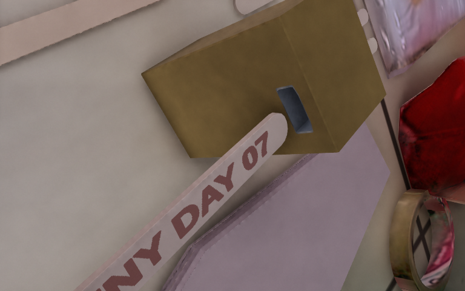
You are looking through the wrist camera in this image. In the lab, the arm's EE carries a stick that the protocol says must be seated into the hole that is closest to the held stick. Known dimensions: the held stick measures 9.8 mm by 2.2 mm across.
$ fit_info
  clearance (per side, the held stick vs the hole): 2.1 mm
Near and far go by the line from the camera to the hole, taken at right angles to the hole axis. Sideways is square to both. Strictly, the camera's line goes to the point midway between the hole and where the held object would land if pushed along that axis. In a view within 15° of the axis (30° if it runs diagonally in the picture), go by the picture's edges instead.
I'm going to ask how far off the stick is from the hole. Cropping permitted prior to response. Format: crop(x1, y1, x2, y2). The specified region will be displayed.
crop(200, 60, 330, 190)
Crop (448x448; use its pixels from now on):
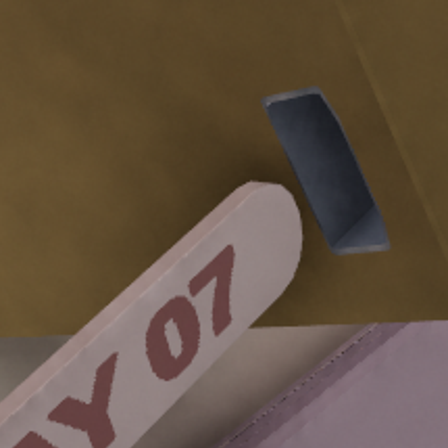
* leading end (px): [290, 212]
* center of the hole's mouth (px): [328, 173]
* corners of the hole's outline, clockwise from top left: [264, 104], [324, 91], [392, 243], [331, 249]
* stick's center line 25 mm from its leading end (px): [103, 392]
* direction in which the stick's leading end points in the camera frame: [0.62, -0.55, 0.56]
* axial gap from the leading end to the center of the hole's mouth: 2.6 mm
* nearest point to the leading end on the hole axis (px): [311, 189]
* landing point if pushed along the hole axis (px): [307, 196]
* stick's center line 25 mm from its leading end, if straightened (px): [102, 392]

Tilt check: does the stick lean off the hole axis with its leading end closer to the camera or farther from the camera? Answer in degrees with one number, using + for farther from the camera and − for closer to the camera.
0

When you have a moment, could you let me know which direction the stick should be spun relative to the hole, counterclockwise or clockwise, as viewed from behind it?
Counterclockwise

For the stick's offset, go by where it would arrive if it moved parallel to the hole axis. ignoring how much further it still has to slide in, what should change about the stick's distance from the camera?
make it closer
